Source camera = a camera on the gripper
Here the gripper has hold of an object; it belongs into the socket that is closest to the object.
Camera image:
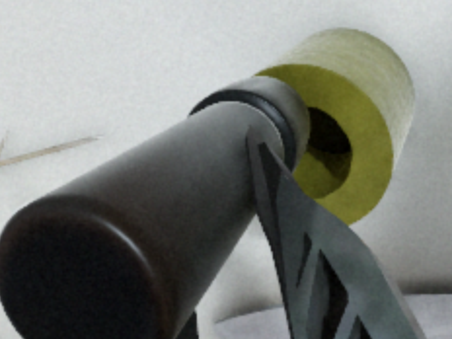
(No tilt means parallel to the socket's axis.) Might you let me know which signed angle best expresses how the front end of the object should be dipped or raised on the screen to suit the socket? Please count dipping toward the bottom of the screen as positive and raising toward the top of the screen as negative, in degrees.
-10°
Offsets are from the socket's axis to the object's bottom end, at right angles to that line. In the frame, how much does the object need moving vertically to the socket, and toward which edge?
10 mm, toward the bottom edge
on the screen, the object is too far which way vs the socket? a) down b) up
b
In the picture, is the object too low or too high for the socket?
It's too high in the picture.
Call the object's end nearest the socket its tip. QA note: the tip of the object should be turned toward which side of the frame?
Right
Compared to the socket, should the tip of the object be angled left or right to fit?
Right.
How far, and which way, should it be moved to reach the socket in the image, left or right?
12 mm right
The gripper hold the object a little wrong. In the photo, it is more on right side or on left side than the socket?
Left side
